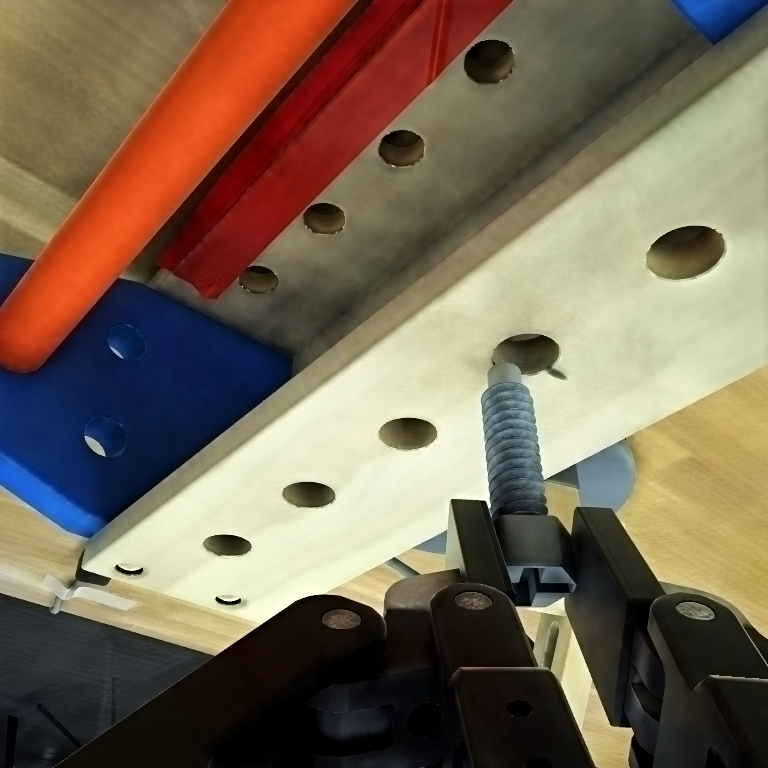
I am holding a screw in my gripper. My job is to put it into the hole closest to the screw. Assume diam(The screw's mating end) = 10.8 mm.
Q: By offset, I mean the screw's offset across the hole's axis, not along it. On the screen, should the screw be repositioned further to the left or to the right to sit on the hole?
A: It should be repositioned further to the right.
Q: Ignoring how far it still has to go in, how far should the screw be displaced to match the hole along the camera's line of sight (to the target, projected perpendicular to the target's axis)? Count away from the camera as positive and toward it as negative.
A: -1.7 mm
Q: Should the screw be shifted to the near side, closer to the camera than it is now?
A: Yes
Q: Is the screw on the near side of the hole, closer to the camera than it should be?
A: No
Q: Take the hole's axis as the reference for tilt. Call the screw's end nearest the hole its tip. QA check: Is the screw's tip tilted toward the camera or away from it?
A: The tip is tilted 2.0° away from the camera.
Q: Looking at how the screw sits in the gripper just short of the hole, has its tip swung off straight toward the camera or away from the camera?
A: Its tip has swung 2.0° away from the camera.
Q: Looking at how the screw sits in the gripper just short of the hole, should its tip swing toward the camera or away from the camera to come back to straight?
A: Its tip should swing 2.0° toward the camera.
